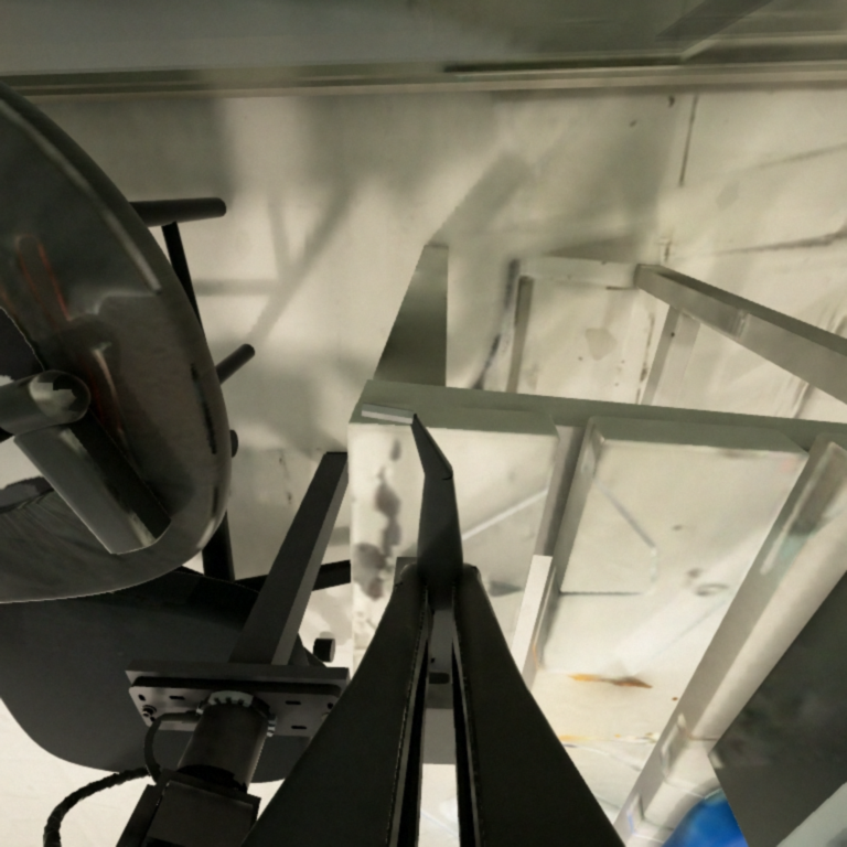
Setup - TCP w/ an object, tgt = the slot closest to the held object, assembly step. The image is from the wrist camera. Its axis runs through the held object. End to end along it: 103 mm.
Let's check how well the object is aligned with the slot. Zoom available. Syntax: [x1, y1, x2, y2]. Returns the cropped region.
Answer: [360, 580, 500, 720]
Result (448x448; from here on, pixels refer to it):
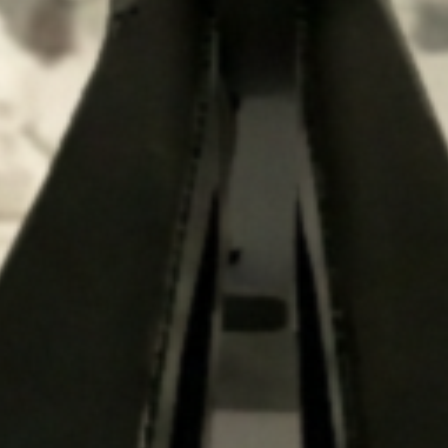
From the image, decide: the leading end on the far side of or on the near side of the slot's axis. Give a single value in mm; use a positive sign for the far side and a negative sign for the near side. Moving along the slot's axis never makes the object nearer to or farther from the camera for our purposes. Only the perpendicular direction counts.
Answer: 1.8
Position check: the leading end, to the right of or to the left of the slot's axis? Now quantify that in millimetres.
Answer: Right, 2.4 mm
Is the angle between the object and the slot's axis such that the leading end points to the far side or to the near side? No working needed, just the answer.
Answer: Far side
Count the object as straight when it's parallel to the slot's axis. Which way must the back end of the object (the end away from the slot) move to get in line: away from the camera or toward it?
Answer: Away from the camera
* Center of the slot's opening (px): x=235, y=312
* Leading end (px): x=260, y=275
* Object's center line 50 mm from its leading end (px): x=254, y=22
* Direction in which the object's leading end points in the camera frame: [0.04, 0.71, 0.70]
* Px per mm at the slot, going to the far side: 10.6
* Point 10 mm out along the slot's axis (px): x=233, y=242
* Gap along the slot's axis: 2.8 mm
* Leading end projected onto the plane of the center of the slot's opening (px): x=261, y=294
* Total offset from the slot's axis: 3.0 mm
